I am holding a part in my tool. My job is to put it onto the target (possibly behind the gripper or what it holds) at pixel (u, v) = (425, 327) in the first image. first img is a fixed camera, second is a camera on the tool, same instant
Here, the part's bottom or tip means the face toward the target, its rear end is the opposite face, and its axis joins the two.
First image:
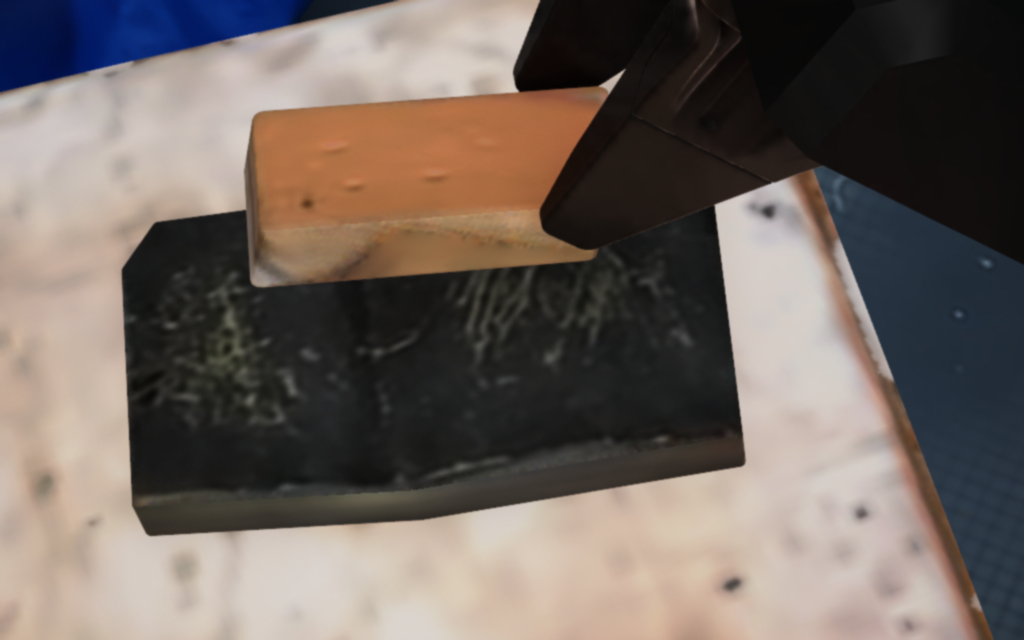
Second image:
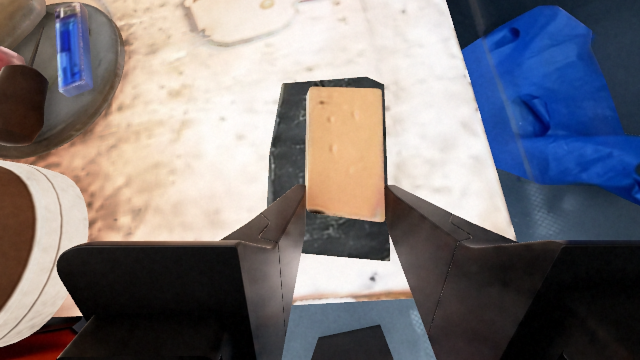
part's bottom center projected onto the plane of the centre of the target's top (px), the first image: (441, 286)
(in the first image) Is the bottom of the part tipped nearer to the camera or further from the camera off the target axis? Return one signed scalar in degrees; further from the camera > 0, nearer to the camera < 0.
-10
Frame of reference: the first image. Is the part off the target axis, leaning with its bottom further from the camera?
no
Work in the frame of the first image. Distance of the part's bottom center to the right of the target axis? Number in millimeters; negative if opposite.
4
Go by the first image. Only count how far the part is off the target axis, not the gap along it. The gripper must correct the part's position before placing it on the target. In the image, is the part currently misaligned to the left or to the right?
To the right
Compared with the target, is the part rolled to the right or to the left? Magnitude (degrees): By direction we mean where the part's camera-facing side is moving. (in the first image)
right, 1°
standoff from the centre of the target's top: 20 mm
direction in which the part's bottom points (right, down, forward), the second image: [-0.06, 0.16, 0.99]
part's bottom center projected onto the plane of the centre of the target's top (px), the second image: (341, 165)
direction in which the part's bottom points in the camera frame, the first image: [0.02, 0.77, 0.64]
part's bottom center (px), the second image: (340, 152)
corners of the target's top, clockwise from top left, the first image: (121, 222), (703, 143), (761, 442), (118, 528)
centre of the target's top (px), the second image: (326, 159)
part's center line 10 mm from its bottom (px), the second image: (343, 147)
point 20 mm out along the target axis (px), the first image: (410, 253)
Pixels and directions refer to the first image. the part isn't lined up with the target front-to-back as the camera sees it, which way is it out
back, away from the camera
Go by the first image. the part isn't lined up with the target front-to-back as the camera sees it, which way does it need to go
forward, toward the camera
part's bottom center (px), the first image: (427, 213)
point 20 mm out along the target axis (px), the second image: (322, 146)
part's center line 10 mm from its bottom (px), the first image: (425, 167)
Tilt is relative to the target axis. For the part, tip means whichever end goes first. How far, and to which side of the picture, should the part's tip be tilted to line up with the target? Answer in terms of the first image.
6° to the right
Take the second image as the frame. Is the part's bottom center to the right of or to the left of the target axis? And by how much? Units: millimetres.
right, 8 mm
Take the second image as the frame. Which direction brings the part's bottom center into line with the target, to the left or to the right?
left
